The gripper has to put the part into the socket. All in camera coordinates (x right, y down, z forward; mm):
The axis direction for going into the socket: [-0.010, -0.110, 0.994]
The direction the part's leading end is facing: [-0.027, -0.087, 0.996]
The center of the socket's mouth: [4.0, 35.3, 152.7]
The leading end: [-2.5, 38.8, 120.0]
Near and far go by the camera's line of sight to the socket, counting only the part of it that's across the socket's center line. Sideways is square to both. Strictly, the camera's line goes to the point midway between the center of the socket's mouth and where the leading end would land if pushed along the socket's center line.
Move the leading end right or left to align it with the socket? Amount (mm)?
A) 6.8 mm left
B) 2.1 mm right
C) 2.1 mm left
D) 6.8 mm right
D
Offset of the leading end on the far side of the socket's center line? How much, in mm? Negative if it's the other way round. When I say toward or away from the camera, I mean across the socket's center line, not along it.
-0.4
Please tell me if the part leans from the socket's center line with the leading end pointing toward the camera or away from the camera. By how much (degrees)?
1° away
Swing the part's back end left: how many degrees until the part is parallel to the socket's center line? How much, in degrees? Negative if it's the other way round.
1
